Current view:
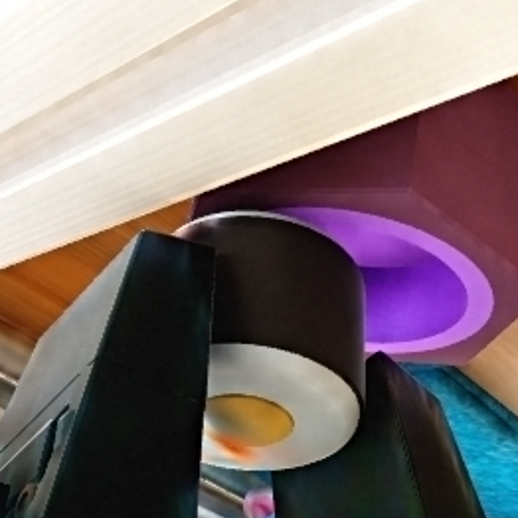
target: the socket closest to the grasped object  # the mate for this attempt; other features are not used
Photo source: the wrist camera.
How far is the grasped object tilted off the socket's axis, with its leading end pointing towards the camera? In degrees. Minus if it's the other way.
-9.6
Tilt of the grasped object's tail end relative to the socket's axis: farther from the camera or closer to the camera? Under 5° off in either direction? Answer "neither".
closer
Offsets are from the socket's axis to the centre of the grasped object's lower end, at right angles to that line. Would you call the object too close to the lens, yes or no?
Yes
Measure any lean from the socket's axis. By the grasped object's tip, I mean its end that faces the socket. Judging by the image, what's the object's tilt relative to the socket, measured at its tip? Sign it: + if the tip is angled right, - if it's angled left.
-6.7°
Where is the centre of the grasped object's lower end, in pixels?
(256, 273)
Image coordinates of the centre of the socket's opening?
(343, 288)
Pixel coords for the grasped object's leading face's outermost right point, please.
(358, 285)
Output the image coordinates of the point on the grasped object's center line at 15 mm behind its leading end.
(248, 359)
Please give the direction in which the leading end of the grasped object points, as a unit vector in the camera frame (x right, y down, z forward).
[0.10, -0.73, 0.68]
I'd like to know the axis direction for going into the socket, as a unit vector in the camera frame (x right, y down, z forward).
[0.22, -0.81, 0.54]
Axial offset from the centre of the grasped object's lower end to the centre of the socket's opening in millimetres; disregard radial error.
4.1 mm
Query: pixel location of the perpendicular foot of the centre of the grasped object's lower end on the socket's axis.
(339, 311)
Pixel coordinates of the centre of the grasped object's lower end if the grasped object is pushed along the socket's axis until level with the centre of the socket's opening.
(261, 250)
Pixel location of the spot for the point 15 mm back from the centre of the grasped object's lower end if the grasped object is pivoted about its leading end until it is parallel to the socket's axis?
(234, 365)
